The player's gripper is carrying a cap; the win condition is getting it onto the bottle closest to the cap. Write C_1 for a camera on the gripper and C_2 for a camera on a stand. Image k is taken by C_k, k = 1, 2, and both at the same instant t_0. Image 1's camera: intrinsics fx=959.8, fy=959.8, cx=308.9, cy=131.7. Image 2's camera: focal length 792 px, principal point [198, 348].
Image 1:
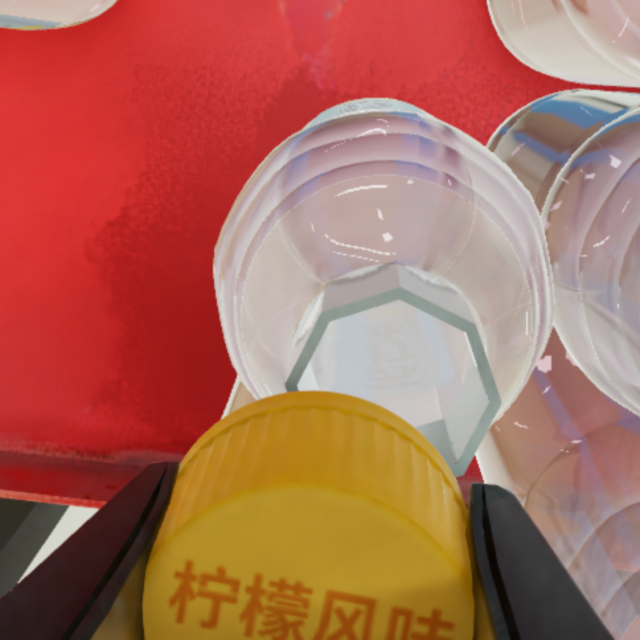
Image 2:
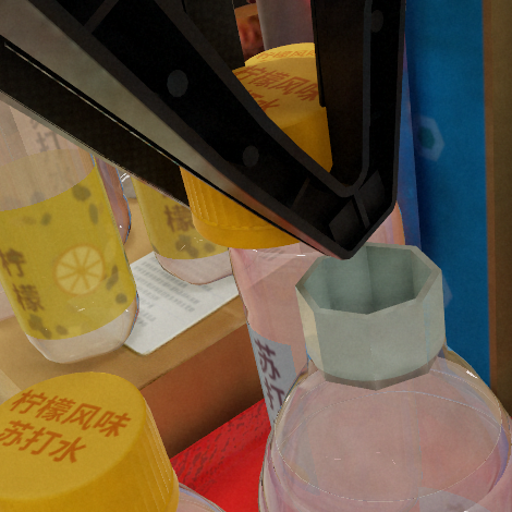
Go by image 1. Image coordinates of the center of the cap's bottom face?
[314, 538]
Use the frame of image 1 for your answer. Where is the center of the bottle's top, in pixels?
[393, 394]
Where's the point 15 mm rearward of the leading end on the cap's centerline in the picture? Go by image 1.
[306, 629]
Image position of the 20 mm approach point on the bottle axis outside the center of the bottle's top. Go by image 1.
[399, 462]
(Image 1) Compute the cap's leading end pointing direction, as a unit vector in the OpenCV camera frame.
[0.06, -0.10, 0.99]
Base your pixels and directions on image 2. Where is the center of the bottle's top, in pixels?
[366, 278]
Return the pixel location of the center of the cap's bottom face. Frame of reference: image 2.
[282, 198]
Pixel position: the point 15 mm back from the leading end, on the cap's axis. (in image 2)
[264, 115]
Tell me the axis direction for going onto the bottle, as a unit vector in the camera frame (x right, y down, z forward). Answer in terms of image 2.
[0.23, 0.79, 0.57]
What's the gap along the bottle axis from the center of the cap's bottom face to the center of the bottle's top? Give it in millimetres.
18.4 mm
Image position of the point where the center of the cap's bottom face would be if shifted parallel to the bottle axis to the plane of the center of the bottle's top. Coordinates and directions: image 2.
[299, 288]
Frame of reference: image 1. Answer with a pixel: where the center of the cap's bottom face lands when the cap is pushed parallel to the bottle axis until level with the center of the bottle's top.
[322, 464]
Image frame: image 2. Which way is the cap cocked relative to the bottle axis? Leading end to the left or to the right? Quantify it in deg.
right, 1°
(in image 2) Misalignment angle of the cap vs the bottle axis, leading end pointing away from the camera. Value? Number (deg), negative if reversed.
+1
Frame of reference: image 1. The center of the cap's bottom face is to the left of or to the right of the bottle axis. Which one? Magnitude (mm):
left, 8.4 mm
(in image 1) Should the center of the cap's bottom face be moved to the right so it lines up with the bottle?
yes
